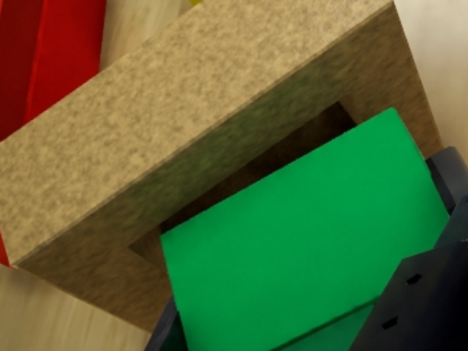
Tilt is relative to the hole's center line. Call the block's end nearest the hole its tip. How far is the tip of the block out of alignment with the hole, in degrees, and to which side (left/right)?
10 degrees, right
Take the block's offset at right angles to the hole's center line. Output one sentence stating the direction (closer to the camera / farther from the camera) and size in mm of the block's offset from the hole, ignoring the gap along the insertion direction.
The block is 4.1 mm closer to the camera.
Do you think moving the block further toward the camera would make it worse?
Yes
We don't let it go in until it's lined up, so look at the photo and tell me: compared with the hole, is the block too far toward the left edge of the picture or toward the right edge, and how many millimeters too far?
Toward the right edge, 7.6 mm
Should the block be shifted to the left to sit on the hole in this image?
Yes
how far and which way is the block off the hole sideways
7.6 mm right
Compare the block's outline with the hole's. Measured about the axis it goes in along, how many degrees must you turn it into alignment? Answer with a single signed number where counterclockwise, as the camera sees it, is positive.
-4 degrees
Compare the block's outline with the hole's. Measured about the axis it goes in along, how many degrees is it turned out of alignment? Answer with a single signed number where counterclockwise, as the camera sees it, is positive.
+4 degrees
